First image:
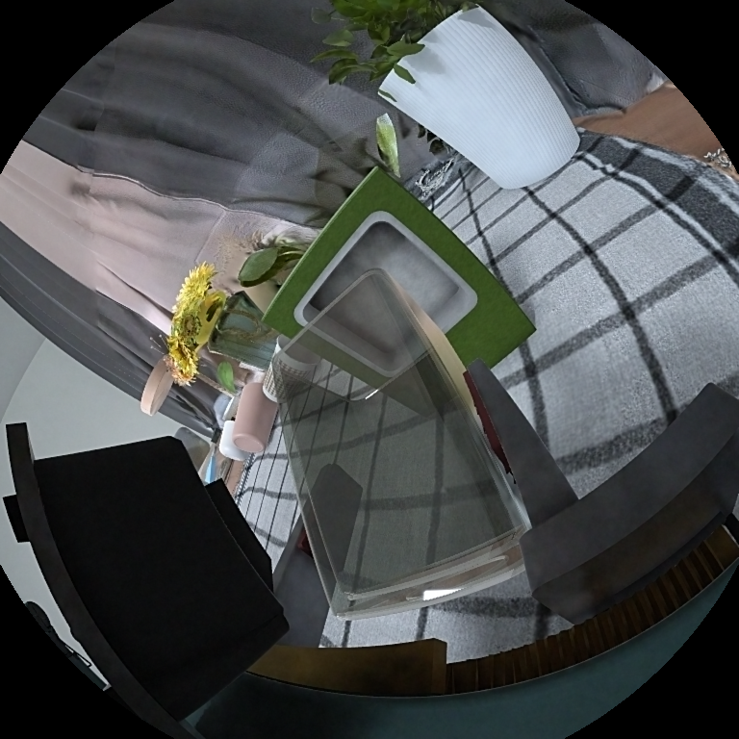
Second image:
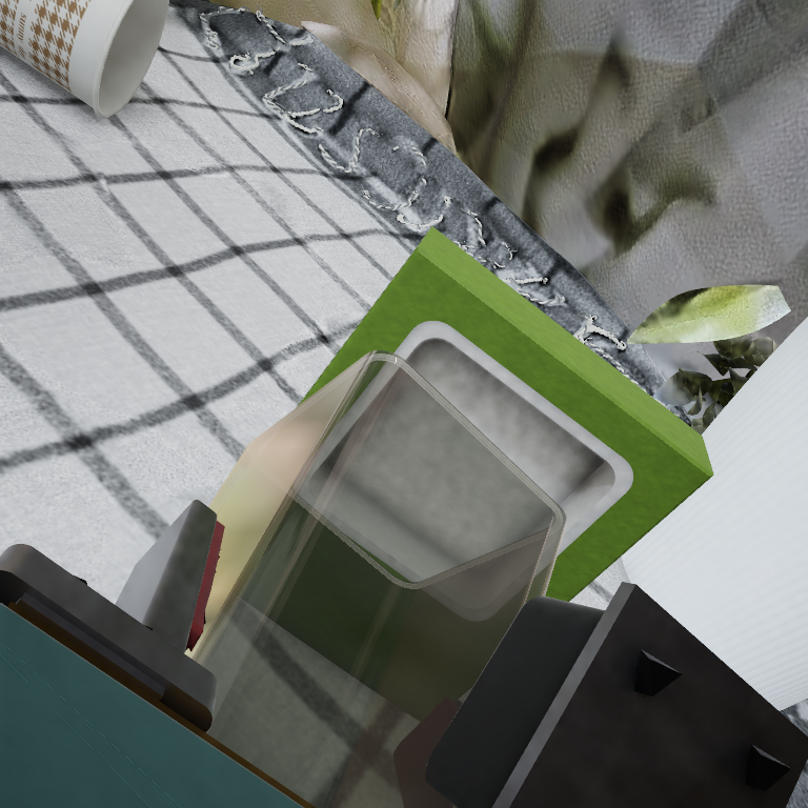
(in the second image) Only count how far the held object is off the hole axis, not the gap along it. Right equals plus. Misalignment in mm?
-13.0 mm

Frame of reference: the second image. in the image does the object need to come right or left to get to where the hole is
right

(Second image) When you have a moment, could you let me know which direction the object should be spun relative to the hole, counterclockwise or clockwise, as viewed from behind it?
Counterclockwise

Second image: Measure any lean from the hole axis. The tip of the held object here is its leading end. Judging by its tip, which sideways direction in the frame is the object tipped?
Right

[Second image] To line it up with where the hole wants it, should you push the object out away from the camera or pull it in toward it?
Push out

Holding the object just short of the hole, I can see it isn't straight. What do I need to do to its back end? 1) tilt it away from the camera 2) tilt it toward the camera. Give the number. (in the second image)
2

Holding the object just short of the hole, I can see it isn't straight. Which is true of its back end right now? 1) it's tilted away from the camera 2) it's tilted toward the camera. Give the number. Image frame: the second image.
1
